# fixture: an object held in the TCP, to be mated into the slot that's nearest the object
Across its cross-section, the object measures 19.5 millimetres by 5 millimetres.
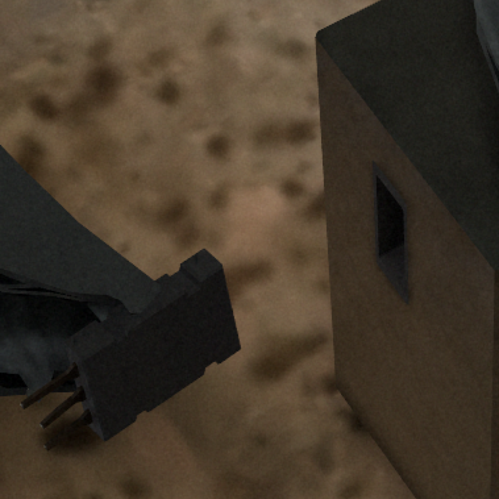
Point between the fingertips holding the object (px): [147, 379]
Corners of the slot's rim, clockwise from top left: [375, 173], [403, 209], [405, 292], [378, 257]
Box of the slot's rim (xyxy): [375, 173, 405, 292]
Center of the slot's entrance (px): [390, 234]

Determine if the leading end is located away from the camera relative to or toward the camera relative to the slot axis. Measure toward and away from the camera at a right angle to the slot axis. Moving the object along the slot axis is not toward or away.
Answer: Away

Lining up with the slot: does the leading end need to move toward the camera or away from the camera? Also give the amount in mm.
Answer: 8.3 mm toward

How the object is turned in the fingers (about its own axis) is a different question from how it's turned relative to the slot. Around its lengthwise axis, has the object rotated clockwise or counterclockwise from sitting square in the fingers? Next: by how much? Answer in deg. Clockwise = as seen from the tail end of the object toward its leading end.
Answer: 12° counterclockwise
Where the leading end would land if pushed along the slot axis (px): [367, 223]
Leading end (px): [223, 299]
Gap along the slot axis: 25.2 mm
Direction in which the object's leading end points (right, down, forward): [0.76, -0.53, 0.38]
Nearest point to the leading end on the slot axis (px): [244, 310]
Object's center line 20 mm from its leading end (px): [114, 372]

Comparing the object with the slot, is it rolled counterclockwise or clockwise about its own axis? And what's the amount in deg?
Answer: 9° counterclockwise

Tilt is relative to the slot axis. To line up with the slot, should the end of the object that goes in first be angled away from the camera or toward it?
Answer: toward

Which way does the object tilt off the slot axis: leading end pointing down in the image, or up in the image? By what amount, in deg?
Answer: 6° up

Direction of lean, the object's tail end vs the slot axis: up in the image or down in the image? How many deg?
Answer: 6° down
